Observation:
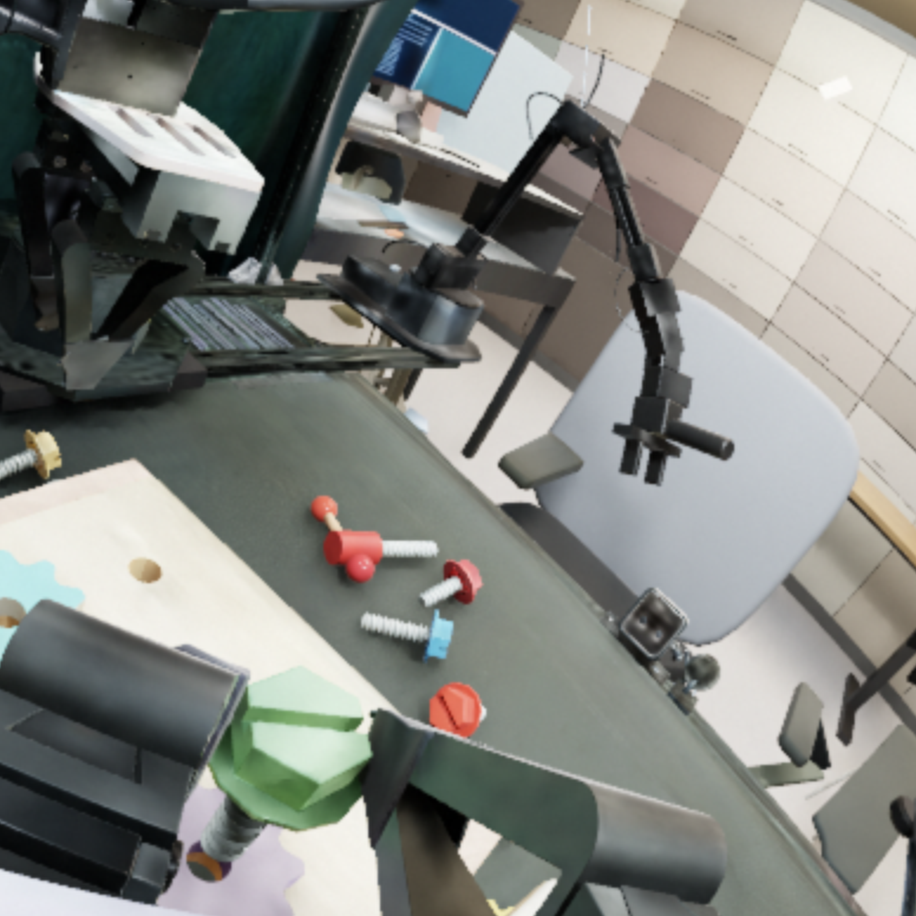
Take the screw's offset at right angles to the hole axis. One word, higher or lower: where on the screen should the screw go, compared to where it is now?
lower
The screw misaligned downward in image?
No
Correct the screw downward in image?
Yes
